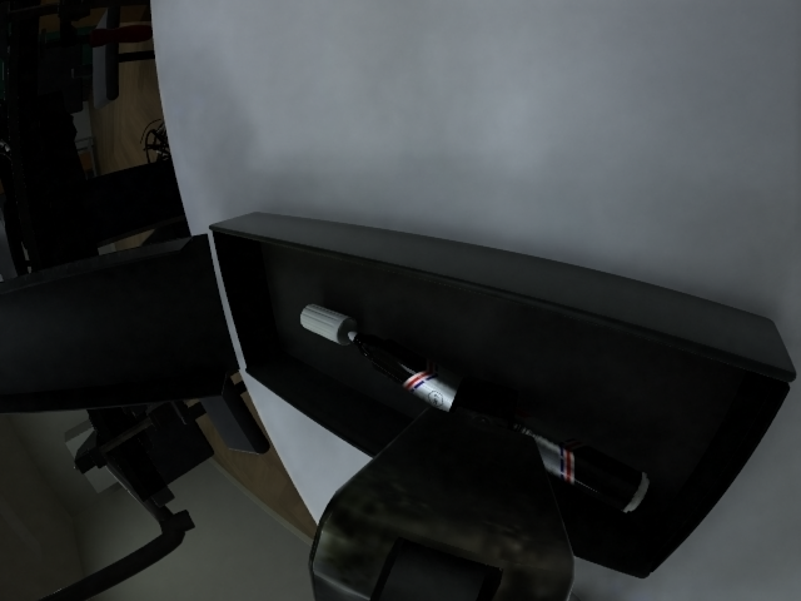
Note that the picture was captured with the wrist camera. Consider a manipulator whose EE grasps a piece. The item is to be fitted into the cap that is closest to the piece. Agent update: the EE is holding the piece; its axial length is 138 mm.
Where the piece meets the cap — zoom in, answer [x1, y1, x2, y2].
[300, 280, 430, 410]
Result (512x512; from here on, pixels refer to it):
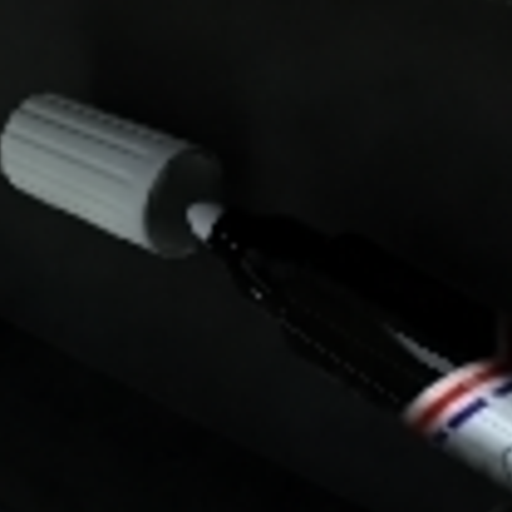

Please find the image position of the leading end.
(190, 208)

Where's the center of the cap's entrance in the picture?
(187, 203)

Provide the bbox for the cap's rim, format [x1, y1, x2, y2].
[152, 155, 220, 250]

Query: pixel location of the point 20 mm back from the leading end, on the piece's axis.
(319, 288)

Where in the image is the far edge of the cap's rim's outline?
(216, 215)

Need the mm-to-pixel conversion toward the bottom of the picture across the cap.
8.5

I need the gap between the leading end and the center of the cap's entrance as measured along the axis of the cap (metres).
0.002 m

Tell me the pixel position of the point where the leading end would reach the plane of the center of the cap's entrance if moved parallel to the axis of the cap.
(177, 203)

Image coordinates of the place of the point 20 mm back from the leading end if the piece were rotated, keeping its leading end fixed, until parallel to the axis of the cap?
(322, 262)

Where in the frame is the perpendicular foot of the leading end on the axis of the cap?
(200, 208)

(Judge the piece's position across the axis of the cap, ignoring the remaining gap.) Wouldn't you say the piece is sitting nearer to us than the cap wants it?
Yes

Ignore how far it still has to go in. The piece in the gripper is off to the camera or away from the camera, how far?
To the camera, 2 mm.

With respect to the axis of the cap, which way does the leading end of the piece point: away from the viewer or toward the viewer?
toward

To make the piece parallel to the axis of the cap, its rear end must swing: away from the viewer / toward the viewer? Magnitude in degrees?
toward, 4 degrees
